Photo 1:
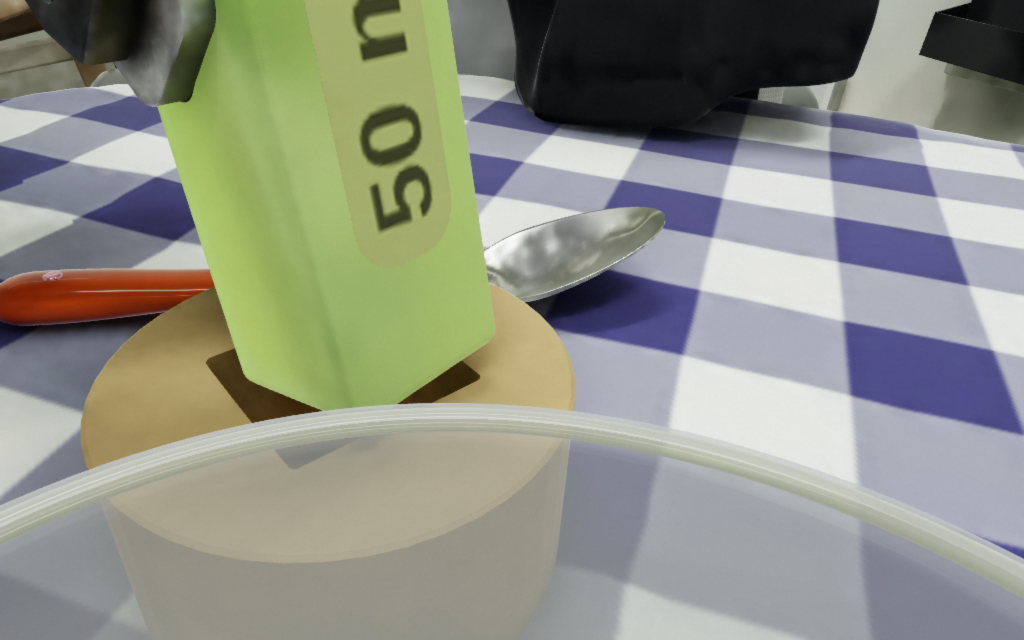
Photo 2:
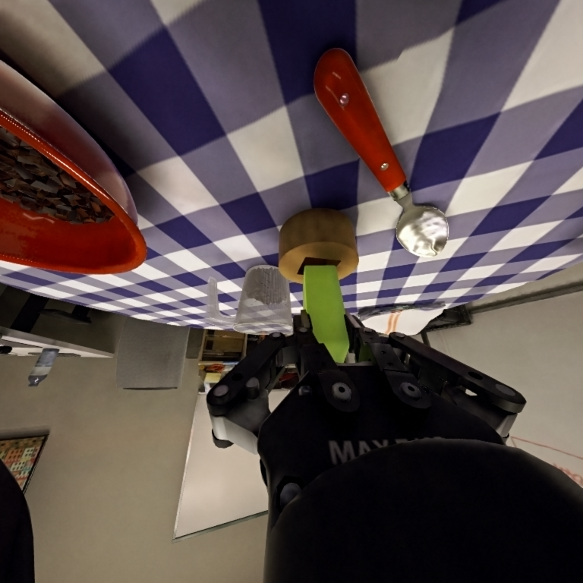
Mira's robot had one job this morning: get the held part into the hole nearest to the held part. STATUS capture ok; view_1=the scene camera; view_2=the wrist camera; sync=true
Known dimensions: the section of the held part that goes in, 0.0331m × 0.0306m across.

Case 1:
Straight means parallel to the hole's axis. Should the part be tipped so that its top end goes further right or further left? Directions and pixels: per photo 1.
right
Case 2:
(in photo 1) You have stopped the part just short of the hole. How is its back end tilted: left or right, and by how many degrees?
Left, 7°
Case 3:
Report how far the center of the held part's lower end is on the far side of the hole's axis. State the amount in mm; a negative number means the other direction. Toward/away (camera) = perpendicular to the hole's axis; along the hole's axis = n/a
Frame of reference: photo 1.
-4.6
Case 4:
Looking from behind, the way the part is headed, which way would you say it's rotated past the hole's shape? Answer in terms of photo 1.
Counterclockwise.
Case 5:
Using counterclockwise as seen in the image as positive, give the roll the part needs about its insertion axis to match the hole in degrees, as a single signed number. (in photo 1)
-11
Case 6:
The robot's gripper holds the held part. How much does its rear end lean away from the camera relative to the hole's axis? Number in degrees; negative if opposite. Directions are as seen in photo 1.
+9
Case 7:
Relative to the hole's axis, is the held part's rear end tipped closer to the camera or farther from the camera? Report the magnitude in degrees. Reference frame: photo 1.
farther, 9 deg
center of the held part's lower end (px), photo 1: [374, 365]
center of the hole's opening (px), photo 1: [342, 368]
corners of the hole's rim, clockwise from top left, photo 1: [198, 360], [378, 294], [486, 376], [292, 471]
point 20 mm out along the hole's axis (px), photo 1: [332, 269]
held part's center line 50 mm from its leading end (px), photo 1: [306, 61]
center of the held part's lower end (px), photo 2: [318, 273]
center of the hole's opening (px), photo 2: [317, 267]
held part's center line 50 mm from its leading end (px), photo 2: [323, 314]
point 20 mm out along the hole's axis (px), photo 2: [318, 284]
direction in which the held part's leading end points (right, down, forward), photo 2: [0.00, -0.82, 0.58]
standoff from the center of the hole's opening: 3.3 mm
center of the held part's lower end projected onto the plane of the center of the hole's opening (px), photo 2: [318, 271]
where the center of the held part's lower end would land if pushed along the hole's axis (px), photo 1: [376, 380]
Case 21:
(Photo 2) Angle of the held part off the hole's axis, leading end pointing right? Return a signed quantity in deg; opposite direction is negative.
-2
